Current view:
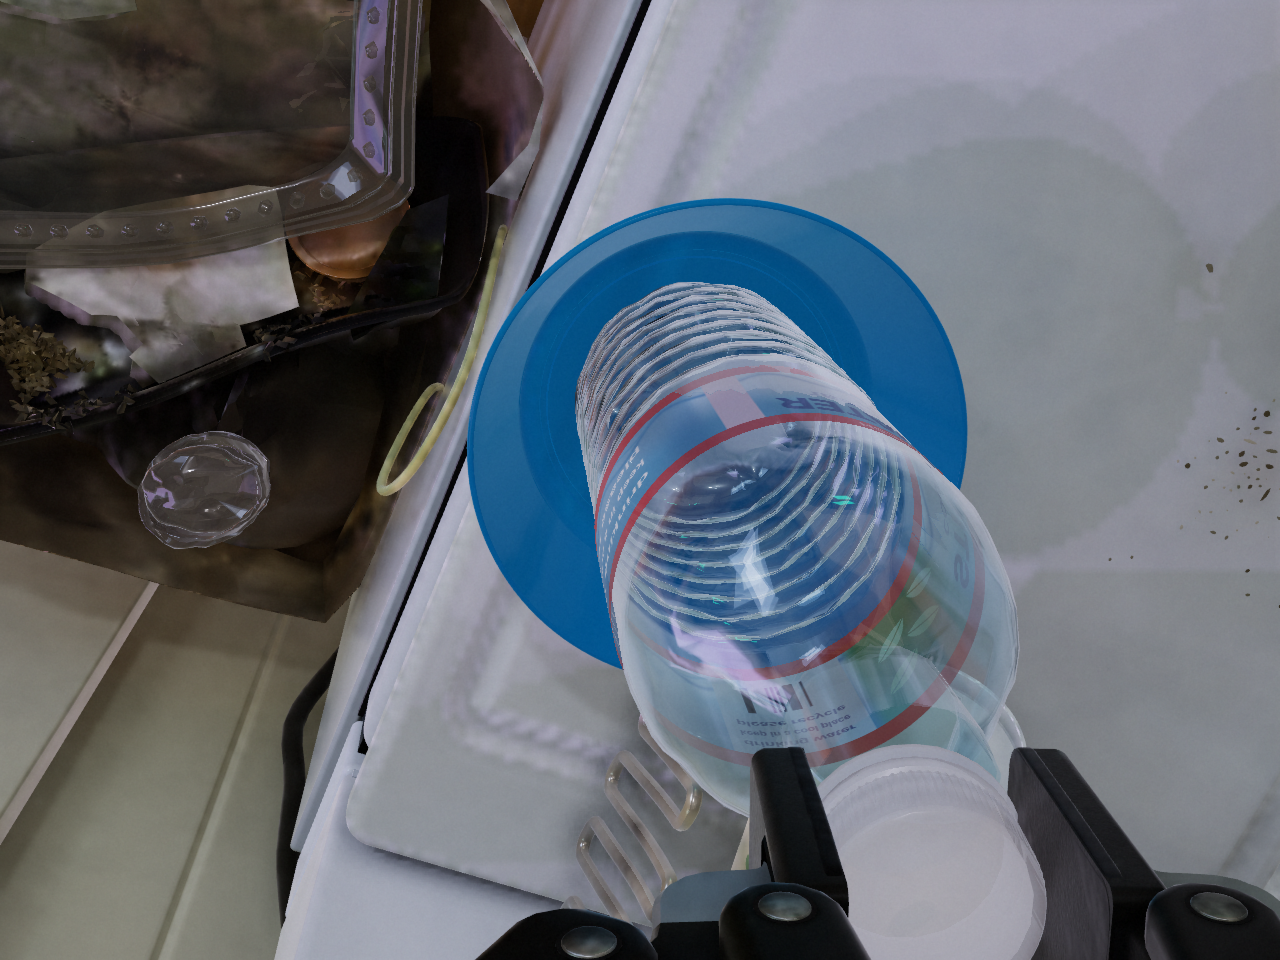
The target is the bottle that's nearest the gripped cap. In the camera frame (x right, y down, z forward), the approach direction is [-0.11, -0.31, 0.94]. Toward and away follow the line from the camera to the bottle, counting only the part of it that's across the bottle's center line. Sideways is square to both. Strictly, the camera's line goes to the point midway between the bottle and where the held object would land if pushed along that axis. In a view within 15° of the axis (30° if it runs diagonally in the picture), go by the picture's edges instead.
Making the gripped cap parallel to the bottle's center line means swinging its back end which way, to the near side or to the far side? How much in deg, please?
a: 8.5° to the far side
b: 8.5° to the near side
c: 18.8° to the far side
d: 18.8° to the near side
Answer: a
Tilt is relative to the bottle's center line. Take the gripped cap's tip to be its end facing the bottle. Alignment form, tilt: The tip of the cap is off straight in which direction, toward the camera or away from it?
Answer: The tip is off straight by 8.5° away from the camera.
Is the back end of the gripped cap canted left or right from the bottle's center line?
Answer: Left
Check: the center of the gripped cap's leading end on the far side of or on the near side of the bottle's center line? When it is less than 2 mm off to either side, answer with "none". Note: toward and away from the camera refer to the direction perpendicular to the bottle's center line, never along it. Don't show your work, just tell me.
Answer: Far side
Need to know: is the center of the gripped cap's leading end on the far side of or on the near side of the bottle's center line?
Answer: Far side
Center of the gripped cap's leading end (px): (906, 850)
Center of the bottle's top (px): (905, 792)
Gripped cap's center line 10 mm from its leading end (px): (923, 892)
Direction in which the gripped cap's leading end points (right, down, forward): [0.01, -0.21, 0.98]
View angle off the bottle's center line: 35.9°
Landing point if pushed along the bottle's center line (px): (899, 835)
